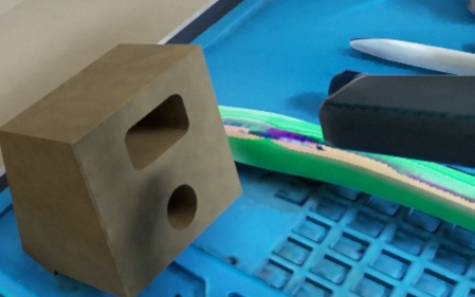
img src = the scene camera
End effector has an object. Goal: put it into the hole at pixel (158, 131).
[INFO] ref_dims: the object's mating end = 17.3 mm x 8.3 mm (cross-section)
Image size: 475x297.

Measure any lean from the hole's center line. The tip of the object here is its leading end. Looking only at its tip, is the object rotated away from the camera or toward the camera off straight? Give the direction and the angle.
Toward the camera, 7°
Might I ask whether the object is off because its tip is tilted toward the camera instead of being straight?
Yes
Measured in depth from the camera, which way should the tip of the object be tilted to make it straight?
Away from the camera
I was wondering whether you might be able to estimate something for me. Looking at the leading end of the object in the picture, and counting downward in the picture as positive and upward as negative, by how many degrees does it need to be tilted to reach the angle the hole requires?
-3°
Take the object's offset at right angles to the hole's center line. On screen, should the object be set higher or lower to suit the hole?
lower
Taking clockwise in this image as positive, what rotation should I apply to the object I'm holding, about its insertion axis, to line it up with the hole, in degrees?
-5°
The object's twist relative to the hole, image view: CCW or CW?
CW
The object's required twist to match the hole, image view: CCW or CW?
CCW
